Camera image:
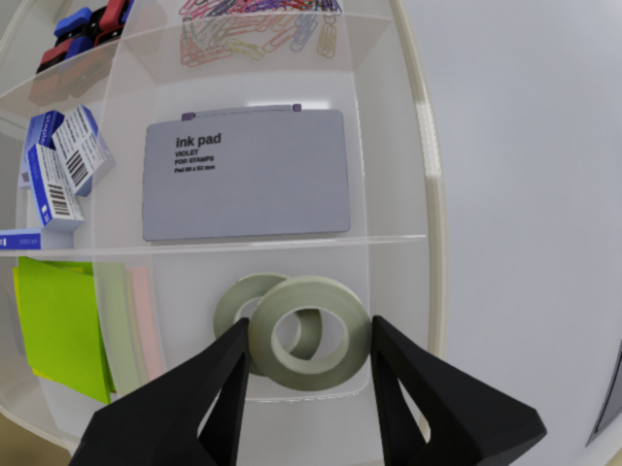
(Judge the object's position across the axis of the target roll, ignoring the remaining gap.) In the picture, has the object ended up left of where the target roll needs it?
No

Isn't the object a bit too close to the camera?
Yes

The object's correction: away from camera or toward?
Away from the camera.

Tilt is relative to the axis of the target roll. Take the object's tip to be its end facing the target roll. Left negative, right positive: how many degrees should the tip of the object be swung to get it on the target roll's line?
-3°

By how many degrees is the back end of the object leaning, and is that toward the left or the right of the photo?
3°, toward the left.

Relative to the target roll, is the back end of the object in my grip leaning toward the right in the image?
No

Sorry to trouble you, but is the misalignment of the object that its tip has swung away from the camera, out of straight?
No

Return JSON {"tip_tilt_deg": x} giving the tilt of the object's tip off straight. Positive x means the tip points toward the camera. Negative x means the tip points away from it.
{"tip_tilt_deg": 5}
